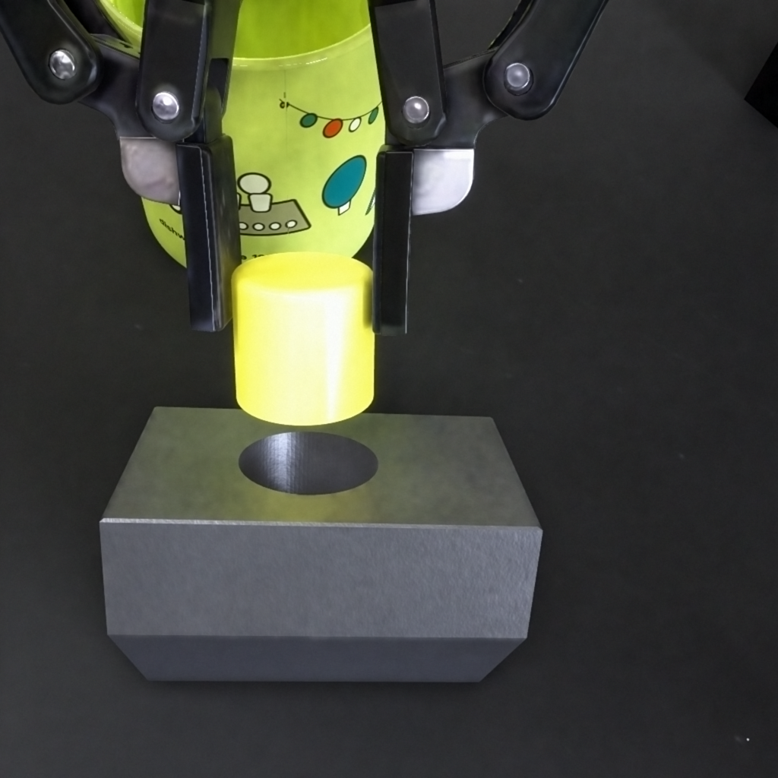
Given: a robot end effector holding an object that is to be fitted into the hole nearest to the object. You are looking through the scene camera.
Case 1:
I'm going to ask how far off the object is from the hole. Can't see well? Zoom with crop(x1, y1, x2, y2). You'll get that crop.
crop(160, 210, 500, 550)
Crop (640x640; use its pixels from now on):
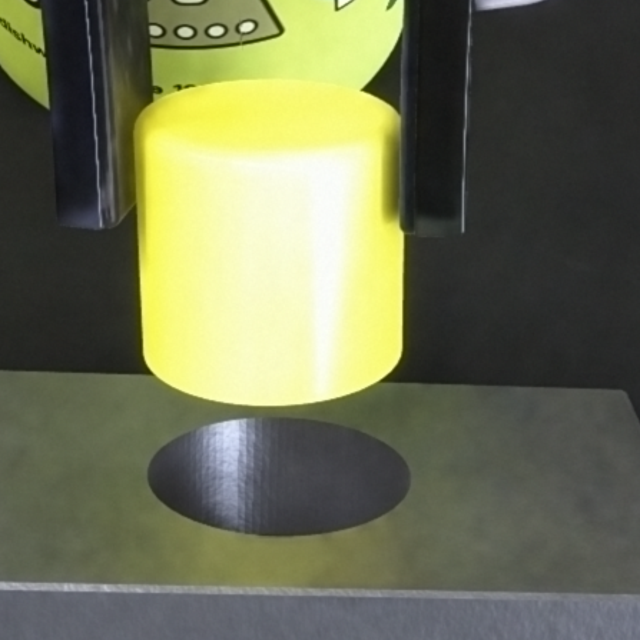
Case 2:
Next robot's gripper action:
Swing the object's back end 2° to the right and 3° further from the camera, pivoting on its leading end. Shift the object 1.3 mm to the right and 1.3 mm nearer to the camera. Then guide it straight in.
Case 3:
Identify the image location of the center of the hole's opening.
(280, 472)
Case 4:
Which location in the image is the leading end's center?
(273, 347)
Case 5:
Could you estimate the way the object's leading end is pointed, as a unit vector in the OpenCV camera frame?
[-0.03, 0.91, 0.42]
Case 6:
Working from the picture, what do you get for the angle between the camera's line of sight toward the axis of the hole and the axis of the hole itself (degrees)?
63
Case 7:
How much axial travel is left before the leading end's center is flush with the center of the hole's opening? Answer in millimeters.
16.1 mm
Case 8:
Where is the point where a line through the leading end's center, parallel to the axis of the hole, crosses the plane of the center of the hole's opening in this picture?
(270, 467)
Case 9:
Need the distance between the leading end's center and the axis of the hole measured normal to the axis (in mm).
1.8
